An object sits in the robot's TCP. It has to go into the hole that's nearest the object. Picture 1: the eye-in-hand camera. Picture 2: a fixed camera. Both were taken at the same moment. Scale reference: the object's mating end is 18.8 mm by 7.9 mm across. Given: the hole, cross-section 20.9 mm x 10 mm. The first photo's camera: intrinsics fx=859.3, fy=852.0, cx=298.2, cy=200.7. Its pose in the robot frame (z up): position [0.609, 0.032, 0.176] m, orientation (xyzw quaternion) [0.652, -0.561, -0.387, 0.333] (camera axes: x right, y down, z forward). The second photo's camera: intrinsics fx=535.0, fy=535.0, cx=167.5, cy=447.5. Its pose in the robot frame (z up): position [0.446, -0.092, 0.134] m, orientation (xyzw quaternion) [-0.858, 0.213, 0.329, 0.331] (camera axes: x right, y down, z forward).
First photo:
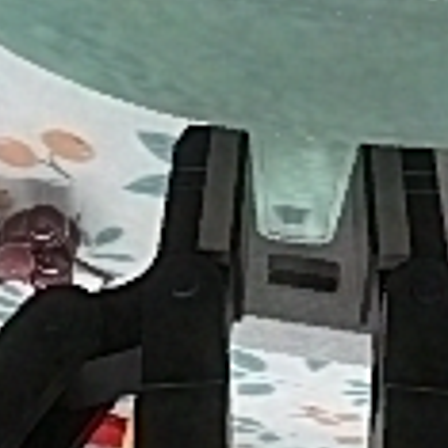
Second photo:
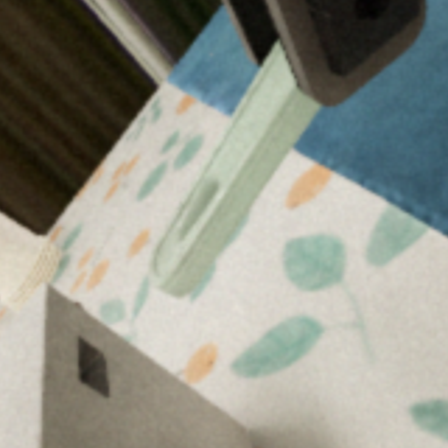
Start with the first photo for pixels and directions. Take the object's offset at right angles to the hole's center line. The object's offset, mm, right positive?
-4.1 mm
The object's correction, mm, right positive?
4.1 mm
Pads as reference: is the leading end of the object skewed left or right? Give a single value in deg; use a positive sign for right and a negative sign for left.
-2
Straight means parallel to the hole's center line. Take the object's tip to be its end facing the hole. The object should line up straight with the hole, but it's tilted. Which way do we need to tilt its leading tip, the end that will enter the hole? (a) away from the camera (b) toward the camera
b
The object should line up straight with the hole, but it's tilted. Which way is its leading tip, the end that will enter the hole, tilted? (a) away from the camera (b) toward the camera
a
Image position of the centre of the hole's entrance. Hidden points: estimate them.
(303, 272)
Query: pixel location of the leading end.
(296, 228)
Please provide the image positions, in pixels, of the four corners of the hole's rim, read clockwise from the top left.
(270, 251), (341, 262), (337, 294), (264, 282)
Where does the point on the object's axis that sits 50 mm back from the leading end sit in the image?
(307, 163)
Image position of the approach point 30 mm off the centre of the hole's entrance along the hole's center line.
(312, 225)
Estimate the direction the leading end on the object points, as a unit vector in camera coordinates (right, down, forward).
[-0.05, 0.29, 0.95]
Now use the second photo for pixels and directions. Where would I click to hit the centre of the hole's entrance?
(93, 366)
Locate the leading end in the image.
(162, 285)
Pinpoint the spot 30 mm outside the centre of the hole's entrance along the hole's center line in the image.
(171, 286)
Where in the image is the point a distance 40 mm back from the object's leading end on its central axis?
(263, 131)
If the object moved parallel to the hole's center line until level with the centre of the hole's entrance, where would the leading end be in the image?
(92, 357)
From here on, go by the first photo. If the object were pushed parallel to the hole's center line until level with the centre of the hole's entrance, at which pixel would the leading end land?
(289, 270)
